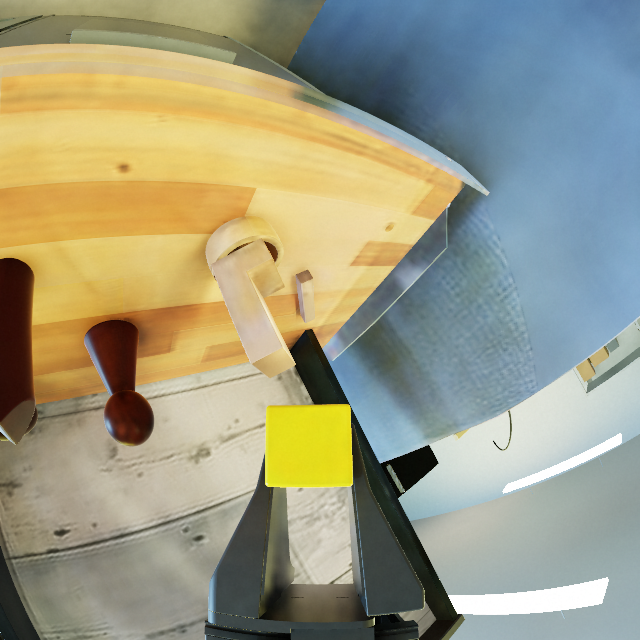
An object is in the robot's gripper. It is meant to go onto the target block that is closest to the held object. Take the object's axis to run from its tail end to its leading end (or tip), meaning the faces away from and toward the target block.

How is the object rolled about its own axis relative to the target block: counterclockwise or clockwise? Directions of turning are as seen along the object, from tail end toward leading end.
Clockwise

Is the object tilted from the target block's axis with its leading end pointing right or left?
Right

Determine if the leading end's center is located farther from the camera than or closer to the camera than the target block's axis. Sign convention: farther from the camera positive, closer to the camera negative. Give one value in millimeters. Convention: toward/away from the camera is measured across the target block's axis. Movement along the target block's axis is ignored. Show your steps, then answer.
Leading end at [313, 416], target block at [276, 364]
Gap along the axis ≈ 28.4 mm
Pushed straight on, it lands at [285, 360]
Its miss has a component of 0.3 px farther from the camera
Scale that way ≈ 0.72 px/mm
Offset = 0.3 / 0.72 = 0.4 mm
Answer: 0.4

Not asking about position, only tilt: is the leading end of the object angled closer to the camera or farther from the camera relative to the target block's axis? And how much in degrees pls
Farther, 1 degree

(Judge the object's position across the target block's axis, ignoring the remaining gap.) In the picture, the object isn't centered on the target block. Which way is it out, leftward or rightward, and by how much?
Rightward, 4.3 mm

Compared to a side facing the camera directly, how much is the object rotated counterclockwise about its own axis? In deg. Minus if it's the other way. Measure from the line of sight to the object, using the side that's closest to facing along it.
4

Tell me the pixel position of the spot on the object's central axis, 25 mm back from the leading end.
[313, 474]

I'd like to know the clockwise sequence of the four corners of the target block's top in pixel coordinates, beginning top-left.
[250, 364], [283, 347], [297, 364], [270, 378]

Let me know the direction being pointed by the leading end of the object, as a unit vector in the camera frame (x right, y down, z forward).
[-0.02, -0.90, 0.43]

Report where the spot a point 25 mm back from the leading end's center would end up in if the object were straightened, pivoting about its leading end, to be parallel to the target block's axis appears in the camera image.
[340, 467]
